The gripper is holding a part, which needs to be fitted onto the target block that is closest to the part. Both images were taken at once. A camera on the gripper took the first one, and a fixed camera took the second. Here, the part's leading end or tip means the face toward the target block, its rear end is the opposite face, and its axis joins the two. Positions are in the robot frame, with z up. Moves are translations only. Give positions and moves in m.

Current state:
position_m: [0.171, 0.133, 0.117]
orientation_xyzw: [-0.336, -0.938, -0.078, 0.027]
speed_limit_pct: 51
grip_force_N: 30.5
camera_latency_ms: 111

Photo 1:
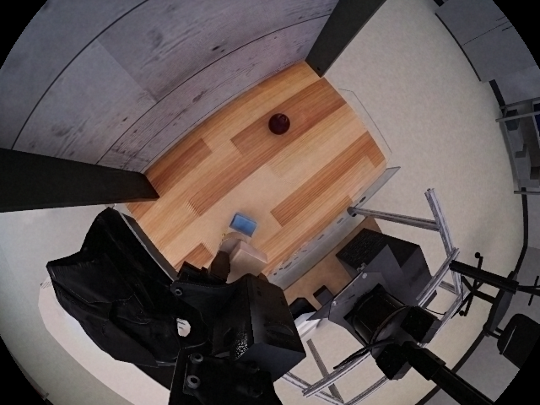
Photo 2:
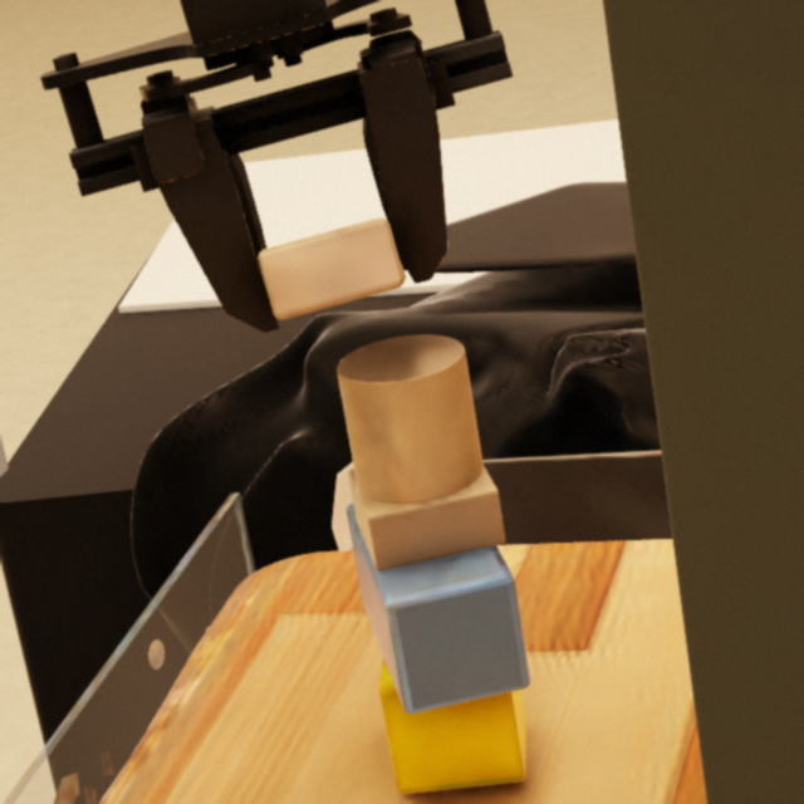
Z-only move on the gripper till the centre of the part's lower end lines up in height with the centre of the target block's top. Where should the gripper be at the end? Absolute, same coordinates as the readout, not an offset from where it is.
[0.171, 0.133, 0.105]
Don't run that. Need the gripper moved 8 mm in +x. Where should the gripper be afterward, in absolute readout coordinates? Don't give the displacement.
[0.179, 0.133, 0.117]
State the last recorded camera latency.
111 ms
